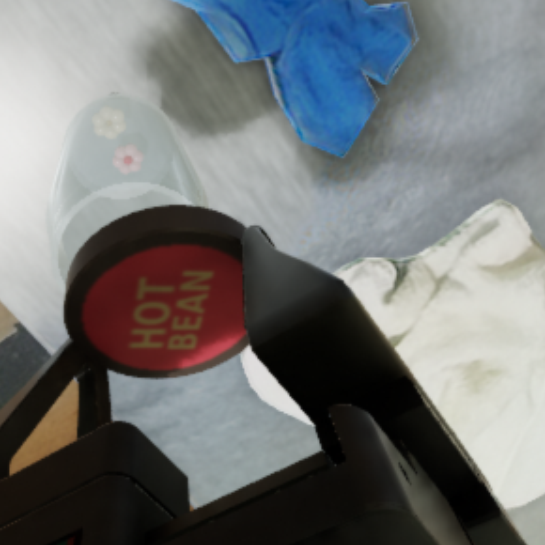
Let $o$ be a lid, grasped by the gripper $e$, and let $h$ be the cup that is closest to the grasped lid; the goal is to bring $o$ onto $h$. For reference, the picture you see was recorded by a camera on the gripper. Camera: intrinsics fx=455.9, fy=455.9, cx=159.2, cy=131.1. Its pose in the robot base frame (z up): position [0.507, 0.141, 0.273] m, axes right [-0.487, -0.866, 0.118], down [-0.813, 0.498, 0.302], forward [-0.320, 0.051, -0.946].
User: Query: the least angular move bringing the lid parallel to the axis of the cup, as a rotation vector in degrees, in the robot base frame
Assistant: [6, 9, 0]
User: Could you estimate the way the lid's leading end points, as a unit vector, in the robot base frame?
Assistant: [0.15, -0.10, -0.98]
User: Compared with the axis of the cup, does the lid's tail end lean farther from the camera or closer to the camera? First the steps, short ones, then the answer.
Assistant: If it were straight, the lid would be seen about 37° from end-on
It's seen about 47° from end-on
Its tail end leans 47 - 37 = 10° farther from the camera, so its leading end points closer to the camera
Answer: farther
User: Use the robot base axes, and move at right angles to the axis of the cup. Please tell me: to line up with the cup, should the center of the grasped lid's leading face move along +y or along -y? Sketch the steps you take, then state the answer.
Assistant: Move right ≈ -10.8 mm, along [-0.37, -0.93, 0.00]
Move farther from the camera ≈ -7.2 mm, along [-0.93, 0.37, 0.00]
y: -10.8 × -0.93 + -7.2 × 0.37 = 7.4 mm
Answer: +y
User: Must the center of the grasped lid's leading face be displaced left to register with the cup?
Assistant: yes
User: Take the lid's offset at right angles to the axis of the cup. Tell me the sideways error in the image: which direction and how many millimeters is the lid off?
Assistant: Right, 10.8 mm
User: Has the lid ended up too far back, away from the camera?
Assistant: Yes
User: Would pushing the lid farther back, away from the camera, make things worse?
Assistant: Yes
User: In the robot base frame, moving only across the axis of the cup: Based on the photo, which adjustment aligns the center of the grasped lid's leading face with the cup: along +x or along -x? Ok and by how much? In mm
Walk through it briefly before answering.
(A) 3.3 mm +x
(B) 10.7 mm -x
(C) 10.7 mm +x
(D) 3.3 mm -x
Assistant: Move right ≈ -10.8 mm, along [-0.37, -0.93, 0.00]
Move farther from the camera ≈ -7.2 mm, along [-0.93, 0.37, 0.00]
x: -10.8 × -0.37 + -7.2 × -0.93 = 10.7 mm
Answer: C
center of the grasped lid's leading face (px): [168, 285]
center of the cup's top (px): [133, 256]
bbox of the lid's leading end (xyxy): [66, 205, 265, 351]
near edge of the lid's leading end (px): [156, 206]
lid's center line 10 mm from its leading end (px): [171, 308]
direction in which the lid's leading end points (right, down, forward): [-0.11, -0.47, 0.88]
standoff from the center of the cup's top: 11.3 mm
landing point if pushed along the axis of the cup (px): [164, 267]
